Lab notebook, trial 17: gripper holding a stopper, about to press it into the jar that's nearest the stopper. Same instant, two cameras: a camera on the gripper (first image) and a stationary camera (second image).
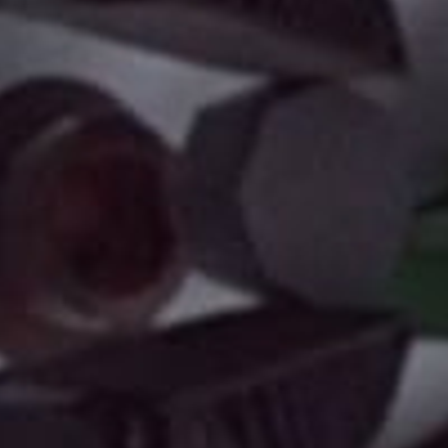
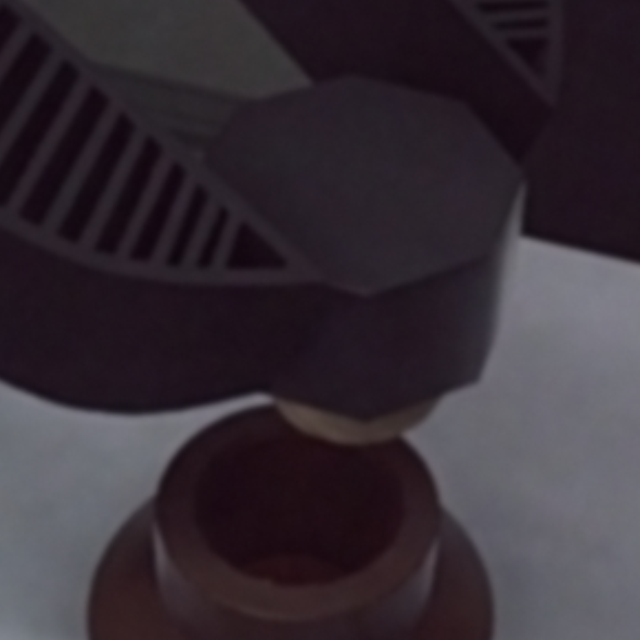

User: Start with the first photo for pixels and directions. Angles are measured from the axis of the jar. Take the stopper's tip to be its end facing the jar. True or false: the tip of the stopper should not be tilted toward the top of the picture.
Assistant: True
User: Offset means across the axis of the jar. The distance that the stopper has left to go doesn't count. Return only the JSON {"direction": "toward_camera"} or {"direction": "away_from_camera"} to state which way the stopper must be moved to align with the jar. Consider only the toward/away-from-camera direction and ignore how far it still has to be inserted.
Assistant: {"direction": "toward_camera"}
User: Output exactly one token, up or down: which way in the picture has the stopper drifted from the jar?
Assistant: up
